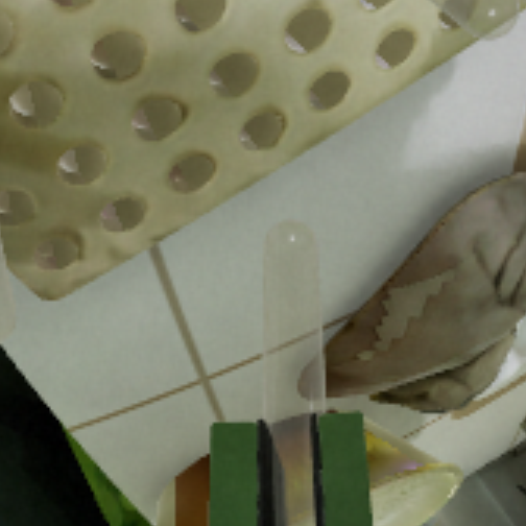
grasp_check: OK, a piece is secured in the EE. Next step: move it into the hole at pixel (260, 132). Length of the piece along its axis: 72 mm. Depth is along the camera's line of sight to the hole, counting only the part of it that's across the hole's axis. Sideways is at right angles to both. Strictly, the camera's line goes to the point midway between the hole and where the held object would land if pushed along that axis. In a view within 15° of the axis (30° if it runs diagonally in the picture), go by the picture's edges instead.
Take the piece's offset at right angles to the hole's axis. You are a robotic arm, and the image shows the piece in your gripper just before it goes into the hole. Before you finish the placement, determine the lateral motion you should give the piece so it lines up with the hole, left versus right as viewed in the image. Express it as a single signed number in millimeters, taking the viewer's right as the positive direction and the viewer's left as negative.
+6 mm
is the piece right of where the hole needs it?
no
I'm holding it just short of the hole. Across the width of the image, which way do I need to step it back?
To the right.
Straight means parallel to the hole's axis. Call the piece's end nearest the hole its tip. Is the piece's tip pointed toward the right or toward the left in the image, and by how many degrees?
Toward the right, 24.3°
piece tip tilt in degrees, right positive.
24.3
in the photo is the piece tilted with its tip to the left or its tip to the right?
right
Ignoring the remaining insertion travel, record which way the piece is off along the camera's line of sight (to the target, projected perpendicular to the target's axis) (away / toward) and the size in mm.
Toward, 8 mm
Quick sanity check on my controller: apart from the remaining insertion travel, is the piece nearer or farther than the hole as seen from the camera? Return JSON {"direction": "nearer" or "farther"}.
{"direction": "nearer"}
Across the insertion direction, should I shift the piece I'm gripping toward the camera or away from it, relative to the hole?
I should shift it away from the camera.
